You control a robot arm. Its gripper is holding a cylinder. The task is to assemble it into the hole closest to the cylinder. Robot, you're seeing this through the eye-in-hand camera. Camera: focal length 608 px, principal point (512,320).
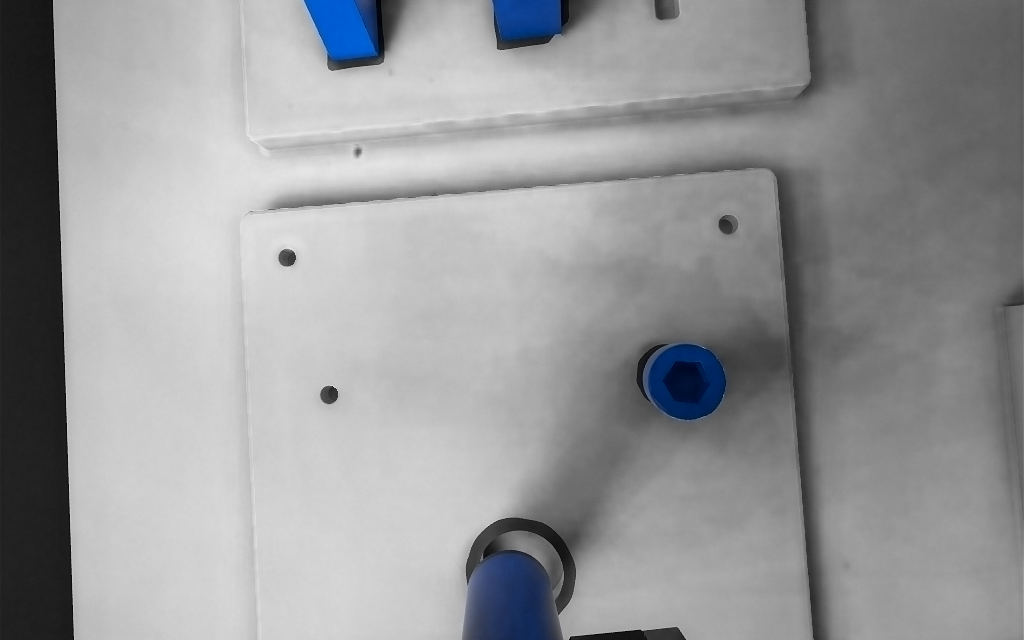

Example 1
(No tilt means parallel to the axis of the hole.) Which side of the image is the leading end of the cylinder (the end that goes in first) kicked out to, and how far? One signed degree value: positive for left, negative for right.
6.8°

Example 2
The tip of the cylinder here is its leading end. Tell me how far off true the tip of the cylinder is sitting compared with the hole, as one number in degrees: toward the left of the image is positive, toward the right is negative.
6.8°

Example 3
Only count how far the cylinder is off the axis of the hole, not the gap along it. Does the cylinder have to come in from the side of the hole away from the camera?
Yes

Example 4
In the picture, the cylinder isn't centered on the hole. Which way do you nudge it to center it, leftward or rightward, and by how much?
Rightward, 1 mm
